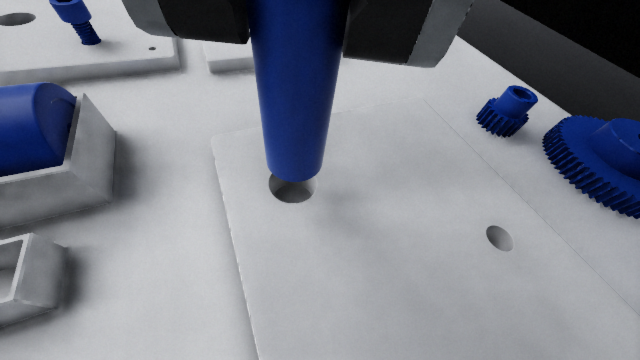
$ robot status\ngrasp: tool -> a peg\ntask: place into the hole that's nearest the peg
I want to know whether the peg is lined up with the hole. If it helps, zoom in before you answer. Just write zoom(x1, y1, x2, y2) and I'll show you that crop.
zoom(110, 0, 440, 330)
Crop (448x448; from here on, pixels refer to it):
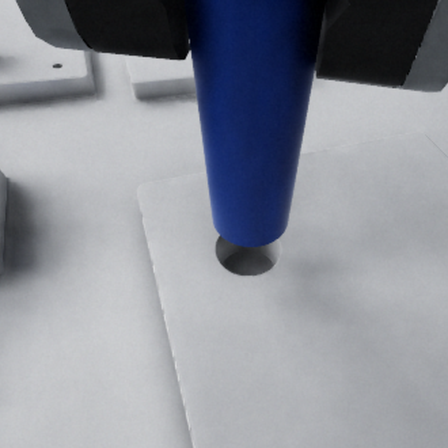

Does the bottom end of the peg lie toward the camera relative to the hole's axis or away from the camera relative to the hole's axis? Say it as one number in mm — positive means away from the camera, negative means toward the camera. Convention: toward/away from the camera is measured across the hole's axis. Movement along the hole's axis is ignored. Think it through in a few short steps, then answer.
Lower end at (250,217), hole at (248,247)
Gap along the axis ≈ 16.1 mm
Pushed straight in, it lands at (249,258)
Its miss has a component of 10.7 px toward the camera
Scale that way ≈ 3.23 px/mm
Offset = 10.7 / 3.23 = 3.3 mm
Answer: -3.3

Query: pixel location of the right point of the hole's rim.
(280,248)

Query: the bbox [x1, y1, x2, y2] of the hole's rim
[215, 222, 280, 275]

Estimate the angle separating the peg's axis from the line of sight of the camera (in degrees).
40 degrees

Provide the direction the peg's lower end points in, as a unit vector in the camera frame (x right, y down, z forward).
[-0.10, 0.58, 0.81]
